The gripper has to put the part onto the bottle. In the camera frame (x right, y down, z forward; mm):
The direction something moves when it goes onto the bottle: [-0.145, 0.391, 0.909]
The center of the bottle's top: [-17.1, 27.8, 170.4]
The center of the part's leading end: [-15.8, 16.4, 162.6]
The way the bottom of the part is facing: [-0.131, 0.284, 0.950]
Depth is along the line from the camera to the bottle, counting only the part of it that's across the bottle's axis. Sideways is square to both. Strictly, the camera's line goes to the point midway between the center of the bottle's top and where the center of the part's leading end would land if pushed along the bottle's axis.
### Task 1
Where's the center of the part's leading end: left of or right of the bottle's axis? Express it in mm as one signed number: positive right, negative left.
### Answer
-1.6
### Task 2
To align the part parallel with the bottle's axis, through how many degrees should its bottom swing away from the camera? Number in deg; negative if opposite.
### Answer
-7
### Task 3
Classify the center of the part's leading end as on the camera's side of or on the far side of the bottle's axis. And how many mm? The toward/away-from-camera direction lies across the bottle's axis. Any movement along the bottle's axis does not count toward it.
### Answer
Far side, 7.2 mm
